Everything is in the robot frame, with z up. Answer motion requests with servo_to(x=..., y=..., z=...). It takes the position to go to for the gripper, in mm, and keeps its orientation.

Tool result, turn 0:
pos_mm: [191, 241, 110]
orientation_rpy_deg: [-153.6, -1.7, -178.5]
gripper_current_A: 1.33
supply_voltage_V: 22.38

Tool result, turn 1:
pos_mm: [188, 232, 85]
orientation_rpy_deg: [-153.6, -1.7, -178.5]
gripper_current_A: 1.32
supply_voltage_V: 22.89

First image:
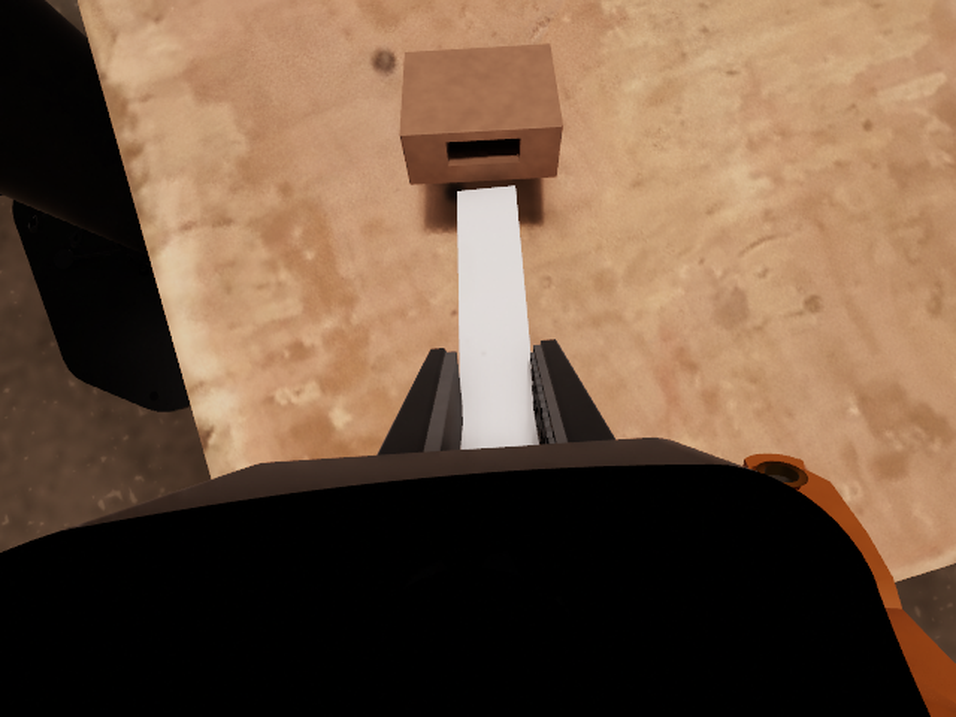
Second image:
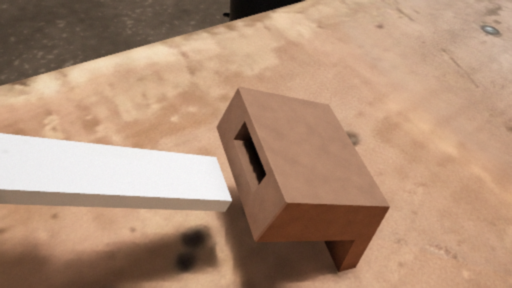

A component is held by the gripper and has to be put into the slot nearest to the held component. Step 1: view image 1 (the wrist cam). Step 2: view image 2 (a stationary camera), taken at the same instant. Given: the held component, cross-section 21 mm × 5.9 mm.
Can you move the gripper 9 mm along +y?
servo_to(x=188, y=241, z=85)

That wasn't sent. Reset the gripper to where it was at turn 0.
servo_to(x=191, y=241, z=110)
